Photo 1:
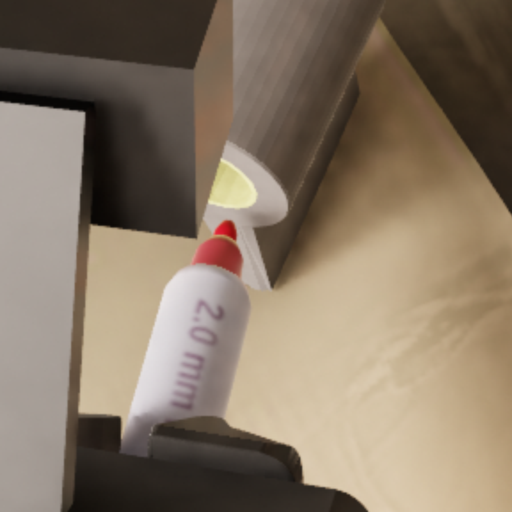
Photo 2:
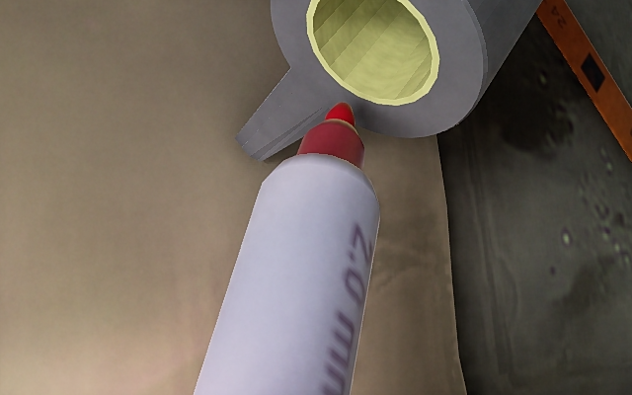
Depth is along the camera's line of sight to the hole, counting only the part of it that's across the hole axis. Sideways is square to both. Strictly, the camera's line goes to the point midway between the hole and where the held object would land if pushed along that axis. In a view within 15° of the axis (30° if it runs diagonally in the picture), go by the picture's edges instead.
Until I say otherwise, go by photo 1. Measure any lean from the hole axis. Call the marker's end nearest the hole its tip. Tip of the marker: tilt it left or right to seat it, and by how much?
Right by 7°

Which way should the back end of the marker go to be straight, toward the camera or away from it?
Away from the camera, by 18°.

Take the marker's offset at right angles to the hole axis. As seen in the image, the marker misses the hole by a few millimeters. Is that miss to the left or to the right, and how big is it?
To the right, 7.6 mm

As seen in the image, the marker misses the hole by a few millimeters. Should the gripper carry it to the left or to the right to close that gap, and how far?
To the left, 7.6 mm

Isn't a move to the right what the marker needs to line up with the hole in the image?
No

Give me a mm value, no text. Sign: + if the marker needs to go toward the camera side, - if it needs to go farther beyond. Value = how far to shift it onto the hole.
6.7

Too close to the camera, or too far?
Too far.
